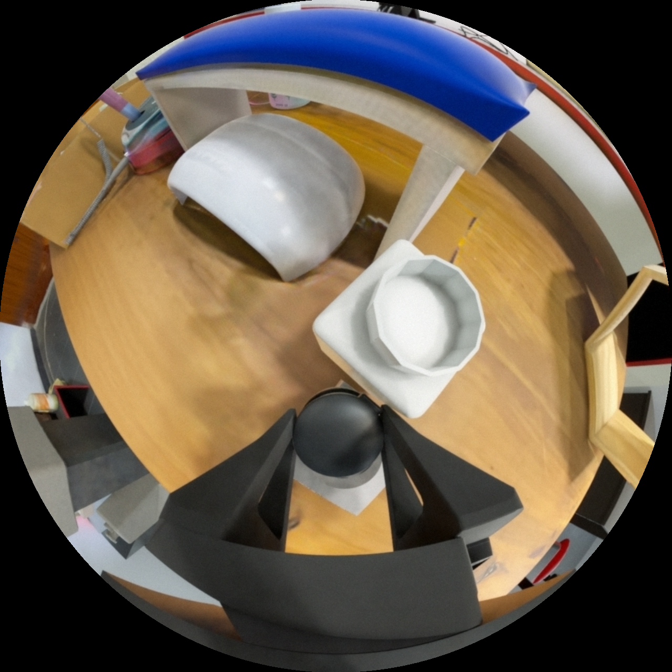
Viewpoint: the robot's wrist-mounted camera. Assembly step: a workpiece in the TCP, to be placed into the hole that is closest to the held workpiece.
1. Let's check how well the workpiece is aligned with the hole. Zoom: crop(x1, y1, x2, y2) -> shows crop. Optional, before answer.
crop(190, 330, 420, 560)
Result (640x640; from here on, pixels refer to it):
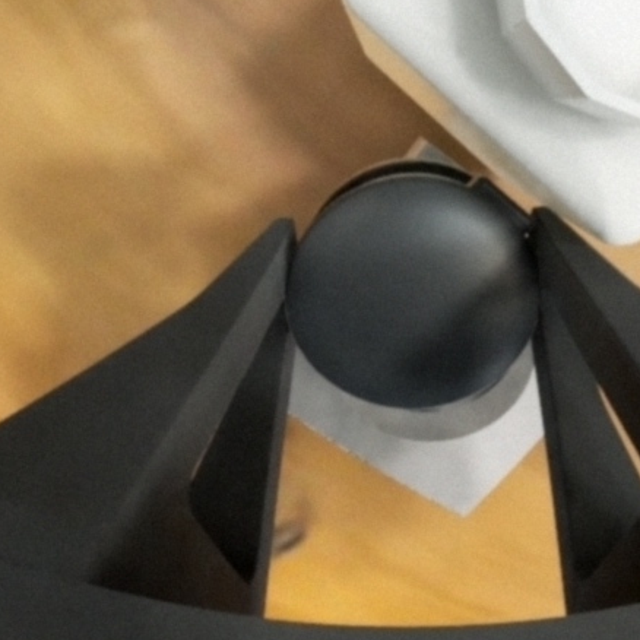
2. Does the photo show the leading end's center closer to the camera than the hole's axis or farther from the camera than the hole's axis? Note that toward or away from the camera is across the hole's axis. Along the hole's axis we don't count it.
Closer
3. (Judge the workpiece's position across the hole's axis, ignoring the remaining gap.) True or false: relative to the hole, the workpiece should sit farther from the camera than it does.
True
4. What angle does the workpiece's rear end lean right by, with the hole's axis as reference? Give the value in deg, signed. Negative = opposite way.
0
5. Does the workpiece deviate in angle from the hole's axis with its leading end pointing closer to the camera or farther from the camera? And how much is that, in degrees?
0 degrees
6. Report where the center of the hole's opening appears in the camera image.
[434, 358]
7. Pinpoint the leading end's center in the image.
[412, 257]
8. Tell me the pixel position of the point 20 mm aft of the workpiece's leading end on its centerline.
[417, 282]
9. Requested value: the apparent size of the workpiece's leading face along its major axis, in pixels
209
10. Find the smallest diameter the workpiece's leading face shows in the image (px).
193
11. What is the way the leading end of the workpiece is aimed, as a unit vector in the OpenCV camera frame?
[-0.04, 0.14, 0.99]
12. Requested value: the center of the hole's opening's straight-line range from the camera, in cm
15.1 cm
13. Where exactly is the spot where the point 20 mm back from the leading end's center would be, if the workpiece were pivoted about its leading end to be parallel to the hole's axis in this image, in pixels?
[418, 283]
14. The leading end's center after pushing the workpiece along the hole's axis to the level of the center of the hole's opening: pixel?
[411, 253]
